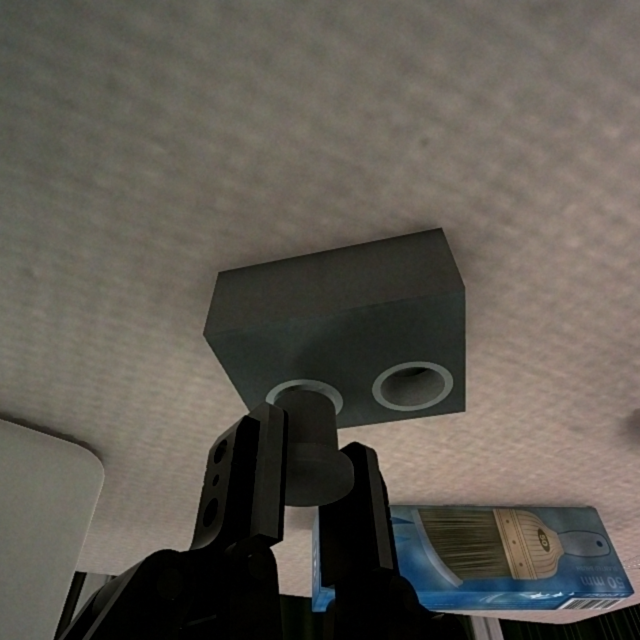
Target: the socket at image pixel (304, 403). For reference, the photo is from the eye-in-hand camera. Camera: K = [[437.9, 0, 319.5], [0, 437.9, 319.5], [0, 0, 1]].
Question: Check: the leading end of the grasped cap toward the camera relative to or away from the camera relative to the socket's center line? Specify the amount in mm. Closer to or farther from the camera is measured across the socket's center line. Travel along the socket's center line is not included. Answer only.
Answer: 16 mm toward
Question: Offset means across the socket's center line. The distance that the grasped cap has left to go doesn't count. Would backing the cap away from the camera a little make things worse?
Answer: No
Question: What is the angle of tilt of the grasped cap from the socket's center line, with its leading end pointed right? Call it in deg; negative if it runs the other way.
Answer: 0
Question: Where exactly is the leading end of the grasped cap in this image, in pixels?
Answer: (303, 407)
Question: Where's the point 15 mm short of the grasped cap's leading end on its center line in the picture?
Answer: (303, 447)
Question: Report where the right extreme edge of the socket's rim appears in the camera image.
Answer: (335, 403)
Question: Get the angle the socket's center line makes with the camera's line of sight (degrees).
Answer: 55
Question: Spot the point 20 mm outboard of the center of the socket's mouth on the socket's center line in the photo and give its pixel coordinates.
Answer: (303, 451)
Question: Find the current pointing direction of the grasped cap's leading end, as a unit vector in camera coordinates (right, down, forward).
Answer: [-0.01, -0.69, 0.72]
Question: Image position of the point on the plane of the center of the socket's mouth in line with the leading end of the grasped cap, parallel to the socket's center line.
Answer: (304, 377)
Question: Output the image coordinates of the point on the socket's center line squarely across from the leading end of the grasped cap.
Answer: (303, 432)
